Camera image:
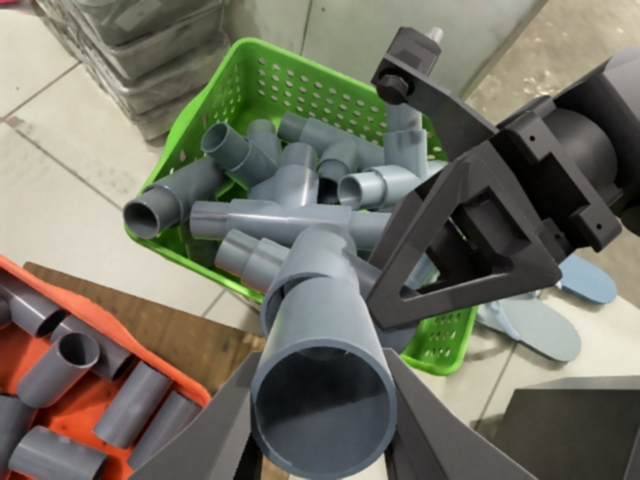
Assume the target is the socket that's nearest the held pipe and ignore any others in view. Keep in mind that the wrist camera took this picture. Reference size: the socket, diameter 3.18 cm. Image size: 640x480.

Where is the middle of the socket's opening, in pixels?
(310, 319)

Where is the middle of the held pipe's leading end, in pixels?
(323, 322)

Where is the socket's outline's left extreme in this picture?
(266, 311)

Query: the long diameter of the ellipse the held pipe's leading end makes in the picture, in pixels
92

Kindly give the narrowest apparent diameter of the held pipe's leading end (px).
88

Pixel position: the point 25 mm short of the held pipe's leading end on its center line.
(323, 350)

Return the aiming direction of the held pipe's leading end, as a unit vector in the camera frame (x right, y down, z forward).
[0.01, -0.12, 0.99]

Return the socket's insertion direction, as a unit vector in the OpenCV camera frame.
[0.07, -0.23, 0.97]

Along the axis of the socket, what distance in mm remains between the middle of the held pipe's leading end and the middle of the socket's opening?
14.3 mm

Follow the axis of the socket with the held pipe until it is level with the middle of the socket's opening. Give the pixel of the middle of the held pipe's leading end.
(325, 305)

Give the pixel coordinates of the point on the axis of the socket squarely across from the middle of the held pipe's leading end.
(306, 337)

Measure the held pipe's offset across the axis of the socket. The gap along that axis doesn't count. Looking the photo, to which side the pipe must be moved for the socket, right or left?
Left

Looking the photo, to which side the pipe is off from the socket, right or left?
Right

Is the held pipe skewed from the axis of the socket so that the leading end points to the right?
No

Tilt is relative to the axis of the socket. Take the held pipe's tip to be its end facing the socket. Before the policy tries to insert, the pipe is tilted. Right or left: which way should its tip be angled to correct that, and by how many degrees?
Right, 2 degrees

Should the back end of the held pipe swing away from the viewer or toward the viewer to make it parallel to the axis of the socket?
Away

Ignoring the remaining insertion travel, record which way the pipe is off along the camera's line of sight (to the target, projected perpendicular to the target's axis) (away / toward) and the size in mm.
Toward, 6.6 mm

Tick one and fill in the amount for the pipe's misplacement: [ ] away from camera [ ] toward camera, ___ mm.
Toward camera, 6.6 mm
